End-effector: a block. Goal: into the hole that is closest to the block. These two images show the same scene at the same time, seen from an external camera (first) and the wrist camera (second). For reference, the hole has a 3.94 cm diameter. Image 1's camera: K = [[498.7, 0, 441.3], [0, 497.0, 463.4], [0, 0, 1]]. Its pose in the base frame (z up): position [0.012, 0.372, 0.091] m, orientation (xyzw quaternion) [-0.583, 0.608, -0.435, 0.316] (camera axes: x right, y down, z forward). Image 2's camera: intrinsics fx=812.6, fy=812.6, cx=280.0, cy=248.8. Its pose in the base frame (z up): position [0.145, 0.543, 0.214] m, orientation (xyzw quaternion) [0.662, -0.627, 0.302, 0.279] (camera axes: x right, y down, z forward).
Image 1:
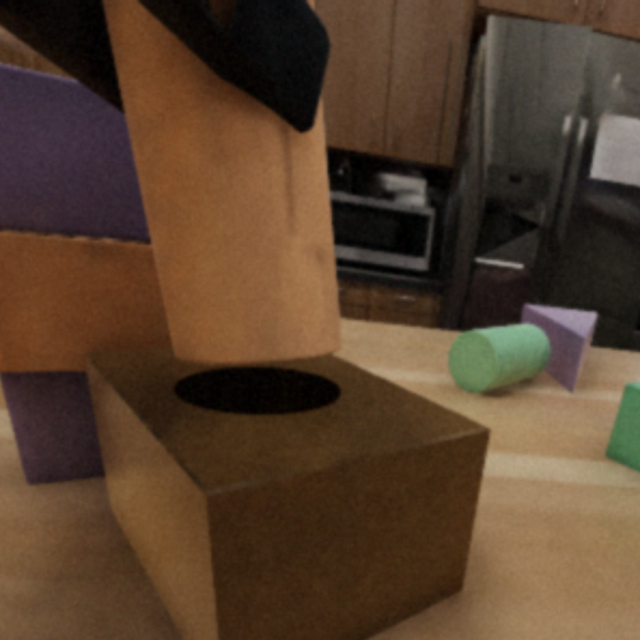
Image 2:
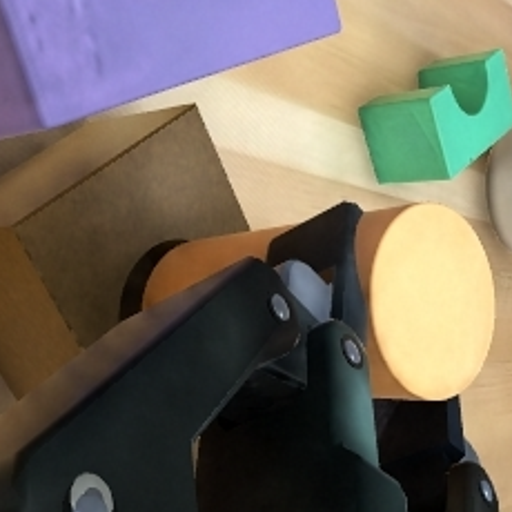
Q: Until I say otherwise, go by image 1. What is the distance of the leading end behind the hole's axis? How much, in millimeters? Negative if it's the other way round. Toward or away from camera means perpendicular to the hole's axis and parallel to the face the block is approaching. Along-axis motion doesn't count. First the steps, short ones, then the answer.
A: Image 1: leading end at (262, 351), hole at (261, 387)
Image 2: leading end at (203, 312), hole at (178, 311)
Let g be the gap along the axis, d the offset away from image 1's camera, and s the offset to the right in image 1
s ≈ 0.5 mm
In image 1 it looks 8.9 mm out along the axis: 0.95 g + 0.3 d = 8.9
In image 2 it looks -0.2 mm across the axis (down is positive): -0.97 d - 0.24 s = -0.2
Solving: g = 9.3 mm, d = 0.1 mm
Final answer: +0.1

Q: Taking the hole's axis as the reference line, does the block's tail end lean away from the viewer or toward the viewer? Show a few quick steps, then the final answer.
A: If it were straight, the block would be seen about 76° from end-on
It's seen about 82° from end-on
Its tail end leans 82 - 76 = 6° away from the viewer, so its leading end points toward the viewer
Final answer: Away

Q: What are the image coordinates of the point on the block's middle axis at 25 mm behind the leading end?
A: (247, 239)

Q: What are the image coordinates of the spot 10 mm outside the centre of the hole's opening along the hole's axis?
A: (260, 348)

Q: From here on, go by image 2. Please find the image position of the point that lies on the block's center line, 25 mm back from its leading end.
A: (266, 309)

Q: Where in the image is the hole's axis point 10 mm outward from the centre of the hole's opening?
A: (204, 313)

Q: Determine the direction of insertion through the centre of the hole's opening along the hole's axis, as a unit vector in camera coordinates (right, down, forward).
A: [-0.75, 0.01, 0.66]

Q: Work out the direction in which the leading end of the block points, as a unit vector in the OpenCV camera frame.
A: [-0.66, 0.09, 0.74]

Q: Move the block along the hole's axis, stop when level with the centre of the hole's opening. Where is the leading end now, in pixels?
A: (179, 311)

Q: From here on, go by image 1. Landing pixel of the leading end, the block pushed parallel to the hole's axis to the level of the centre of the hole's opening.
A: (263, 387)
